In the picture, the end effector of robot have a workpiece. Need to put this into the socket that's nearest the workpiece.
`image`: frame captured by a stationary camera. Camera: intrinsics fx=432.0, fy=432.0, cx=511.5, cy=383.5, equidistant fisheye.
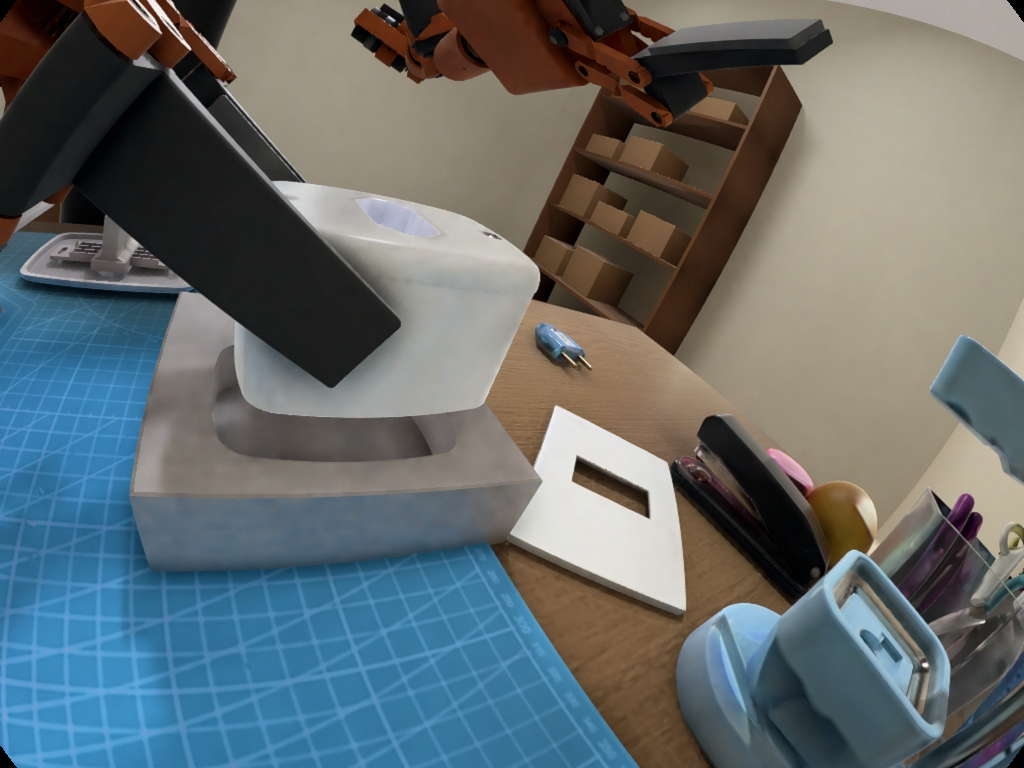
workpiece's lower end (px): [358, 358]
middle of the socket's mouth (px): [332, 395]
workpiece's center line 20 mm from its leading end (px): [371, 302]
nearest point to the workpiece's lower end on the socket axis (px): [342, 356]
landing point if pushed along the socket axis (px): [348, 396]
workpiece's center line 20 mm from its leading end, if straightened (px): [374, 302]
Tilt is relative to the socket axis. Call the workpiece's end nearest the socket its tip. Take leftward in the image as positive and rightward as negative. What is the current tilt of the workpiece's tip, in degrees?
-3.1°
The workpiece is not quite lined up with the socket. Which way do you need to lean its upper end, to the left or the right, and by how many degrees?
To the right, 3.1°
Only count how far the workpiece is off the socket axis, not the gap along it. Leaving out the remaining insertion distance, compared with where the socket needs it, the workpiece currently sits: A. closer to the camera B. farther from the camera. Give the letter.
B
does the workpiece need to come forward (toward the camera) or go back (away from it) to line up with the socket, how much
forward, 2 mm
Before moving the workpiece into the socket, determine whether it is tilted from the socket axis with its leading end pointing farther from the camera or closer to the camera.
farther
